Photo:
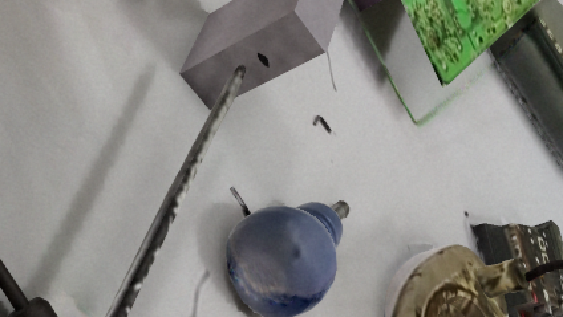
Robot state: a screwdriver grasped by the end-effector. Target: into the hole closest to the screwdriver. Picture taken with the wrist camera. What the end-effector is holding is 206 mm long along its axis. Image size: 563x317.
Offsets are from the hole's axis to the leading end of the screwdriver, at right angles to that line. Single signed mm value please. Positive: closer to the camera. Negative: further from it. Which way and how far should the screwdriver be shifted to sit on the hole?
1.9
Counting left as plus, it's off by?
5.5 mm
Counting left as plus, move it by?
-5.5 mm
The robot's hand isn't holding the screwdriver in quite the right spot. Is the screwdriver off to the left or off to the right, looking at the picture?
It's off to the left.
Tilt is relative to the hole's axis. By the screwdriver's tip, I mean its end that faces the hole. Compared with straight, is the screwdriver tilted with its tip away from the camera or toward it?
It's tilted with its tip toward the camera.
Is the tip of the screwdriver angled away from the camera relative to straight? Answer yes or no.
no
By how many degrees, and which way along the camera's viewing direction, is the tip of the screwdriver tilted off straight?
2.5° toward the camera
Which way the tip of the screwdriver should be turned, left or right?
It should be turned to the left.
